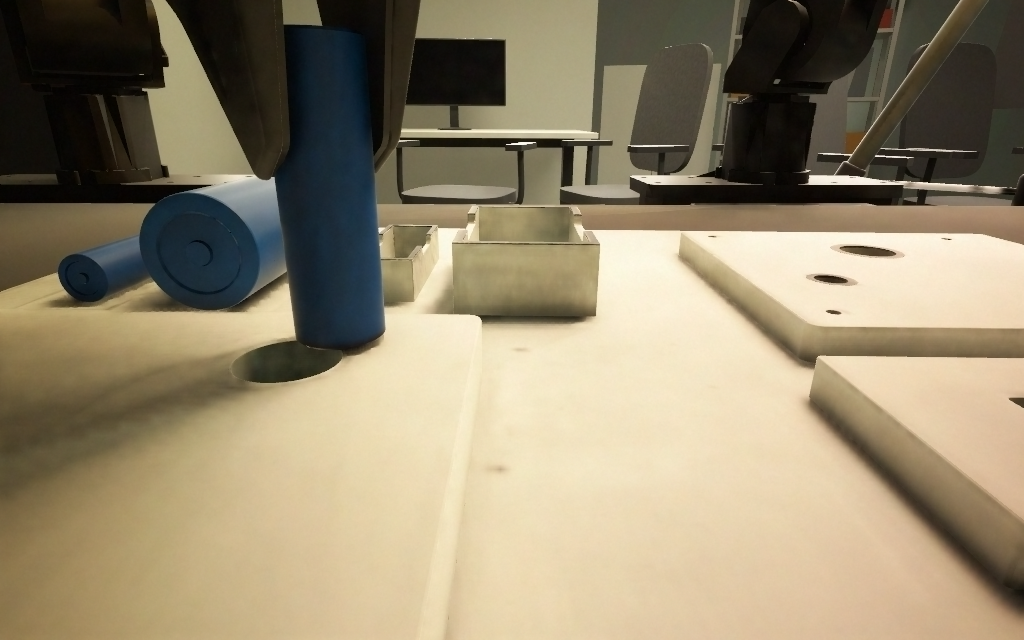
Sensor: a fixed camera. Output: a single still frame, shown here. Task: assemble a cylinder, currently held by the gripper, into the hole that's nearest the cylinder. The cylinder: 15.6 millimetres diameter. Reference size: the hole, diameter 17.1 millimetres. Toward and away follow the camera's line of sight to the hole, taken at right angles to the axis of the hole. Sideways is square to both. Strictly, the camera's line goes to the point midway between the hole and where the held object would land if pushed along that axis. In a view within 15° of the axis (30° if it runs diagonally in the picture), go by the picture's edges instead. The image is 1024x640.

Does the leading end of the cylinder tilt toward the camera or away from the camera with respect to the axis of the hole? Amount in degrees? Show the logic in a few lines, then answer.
If it were straight, the cylinder would be seen about 70° from end-on
It's seen about 68° from end-on
Its back end leans 70 - 68 = 2° toward the camera, so its leading end points away from the camera
Answer: Away, 2°
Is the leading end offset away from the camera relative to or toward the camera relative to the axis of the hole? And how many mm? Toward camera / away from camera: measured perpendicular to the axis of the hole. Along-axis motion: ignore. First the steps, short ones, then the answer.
Leading end at (341, 333), hole at (288, 359)
Gap along the axis ≈ 1.0 mm
Pushed straight in, it lands at (342, 339)
Its miss has a component of 13.4 px away from the camera
Scale that way ≈ 2.11 px/mm
Offset = 13.4 / 2.11 = 6.4 mm
Answer: Away, 6.4 mm
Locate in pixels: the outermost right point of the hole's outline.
(342, 352)
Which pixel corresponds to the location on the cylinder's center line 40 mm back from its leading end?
(317, 95)
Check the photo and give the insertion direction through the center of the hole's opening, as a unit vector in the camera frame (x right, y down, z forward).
[-0.01, 0.94, 0.34]
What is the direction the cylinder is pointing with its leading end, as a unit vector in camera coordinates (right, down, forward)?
[-0.01, 0.93, 0.36]
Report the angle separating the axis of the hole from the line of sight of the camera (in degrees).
68°
